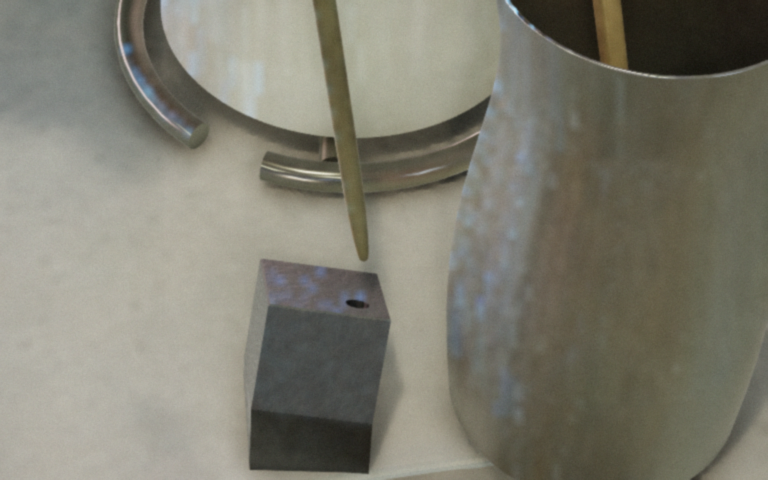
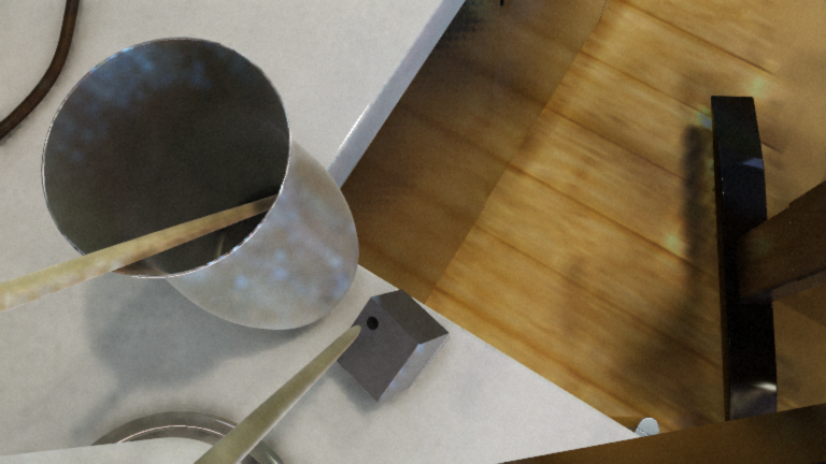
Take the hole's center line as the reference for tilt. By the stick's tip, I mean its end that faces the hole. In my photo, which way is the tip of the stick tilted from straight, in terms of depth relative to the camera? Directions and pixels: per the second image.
Away from the camera
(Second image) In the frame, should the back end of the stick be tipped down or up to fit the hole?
up
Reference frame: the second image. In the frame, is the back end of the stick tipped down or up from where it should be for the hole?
down
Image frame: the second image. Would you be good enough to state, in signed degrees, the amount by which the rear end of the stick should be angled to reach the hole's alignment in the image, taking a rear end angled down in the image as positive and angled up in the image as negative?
-6.2°
